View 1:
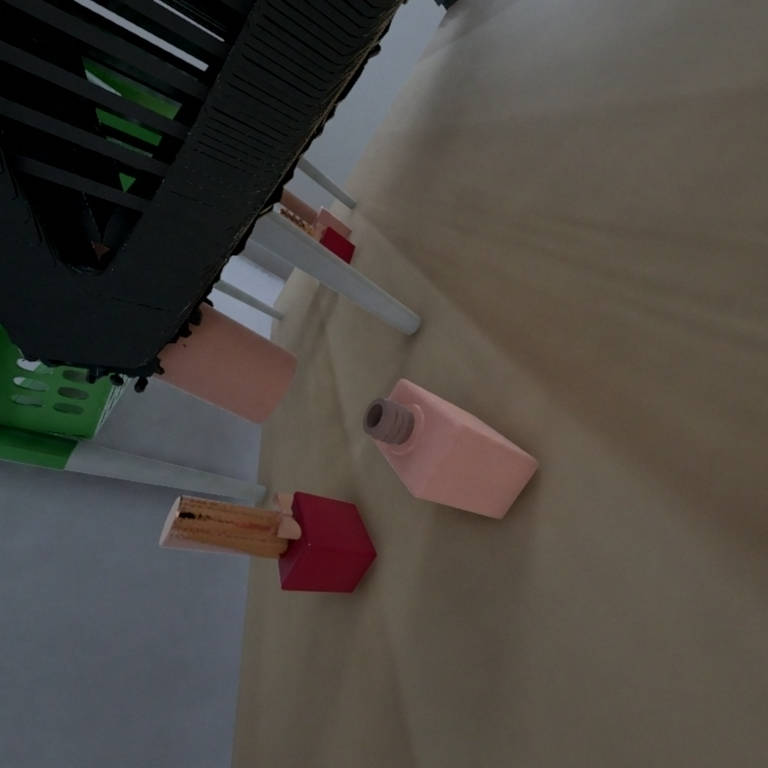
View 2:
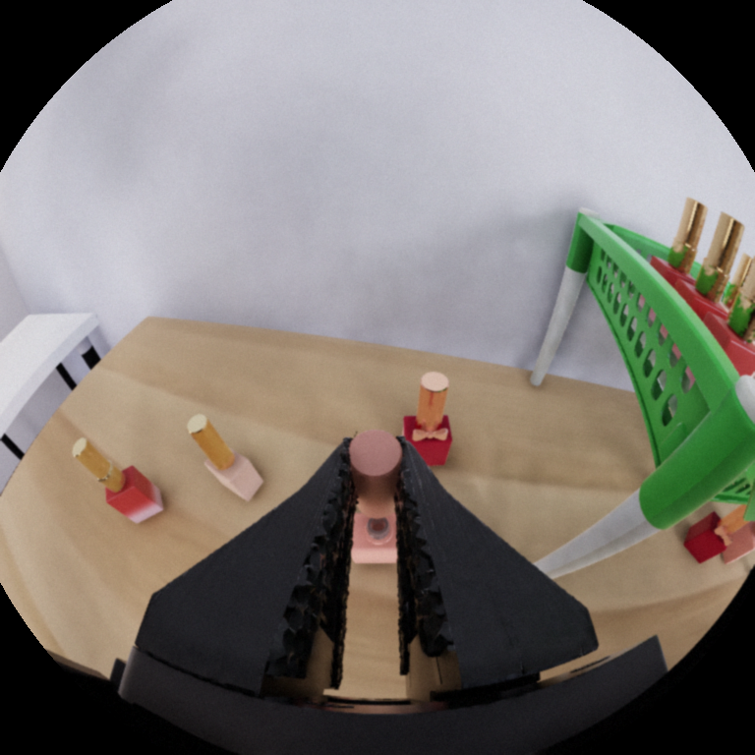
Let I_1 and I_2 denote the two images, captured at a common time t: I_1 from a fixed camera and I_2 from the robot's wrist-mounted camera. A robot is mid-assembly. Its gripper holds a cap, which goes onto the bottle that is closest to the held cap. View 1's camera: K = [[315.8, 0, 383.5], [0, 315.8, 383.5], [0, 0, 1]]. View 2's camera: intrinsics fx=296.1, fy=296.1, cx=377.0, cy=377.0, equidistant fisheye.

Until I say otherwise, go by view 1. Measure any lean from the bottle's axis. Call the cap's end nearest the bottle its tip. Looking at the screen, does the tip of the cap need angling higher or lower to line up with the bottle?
Higher
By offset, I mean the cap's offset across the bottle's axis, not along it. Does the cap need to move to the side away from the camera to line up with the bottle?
No
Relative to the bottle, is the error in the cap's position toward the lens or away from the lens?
Away from the lens
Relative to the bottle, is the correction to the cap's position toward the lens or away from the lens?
Toward the lens
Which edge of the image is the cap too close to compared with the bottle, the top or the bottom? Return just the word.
bottom
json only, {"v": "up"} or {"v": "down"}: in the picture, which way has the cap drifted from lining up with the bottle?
{"v": "down"}
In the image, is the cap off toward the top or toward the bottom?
Bottom
